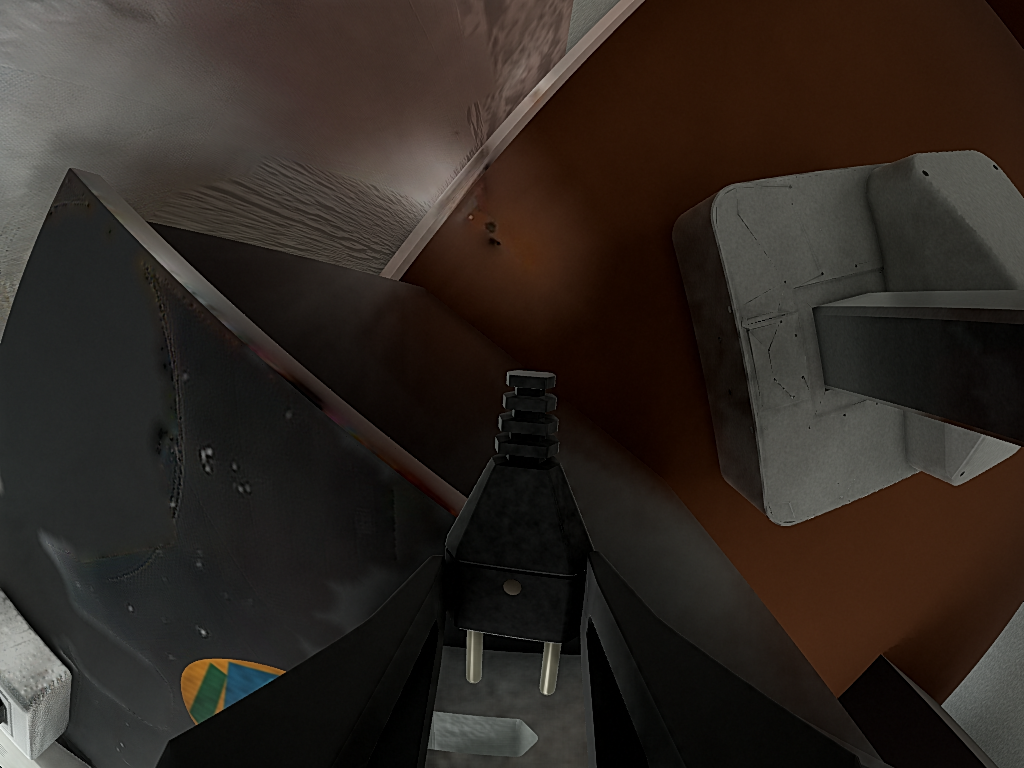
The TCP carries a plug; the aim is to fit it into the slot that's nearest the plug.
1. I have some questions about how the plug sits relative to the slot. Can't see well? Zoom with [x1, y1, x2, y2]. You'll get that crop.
[330, 228, 870, 768]
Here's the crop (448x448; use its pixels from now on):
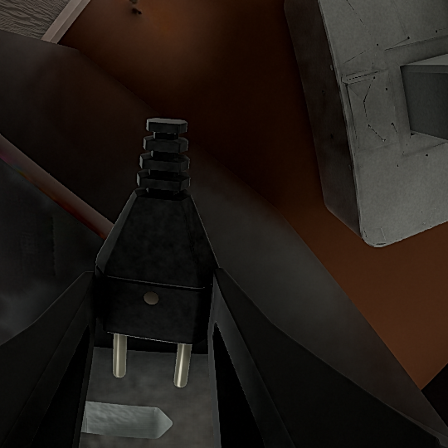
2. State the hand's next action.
Shift the plug 9 mm to the left and 2 mm toward the viewer. Then guide it straight in.
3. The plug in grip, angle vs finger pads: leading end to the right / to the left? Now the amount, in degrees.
left, 1 degree
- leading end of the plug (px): [149, 381]
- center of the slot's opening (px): [118, 419]
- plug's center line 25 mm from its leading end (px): [154, 316]
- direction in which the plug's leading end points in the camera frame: [-0.06, 0.99, 0.13]
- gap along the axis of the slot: 17 mm
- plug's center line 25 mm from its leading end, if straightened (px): [155, 317]
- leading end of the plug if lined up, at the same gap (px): [120, 383]
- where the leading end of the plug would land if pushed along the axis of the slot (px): [145, 417]
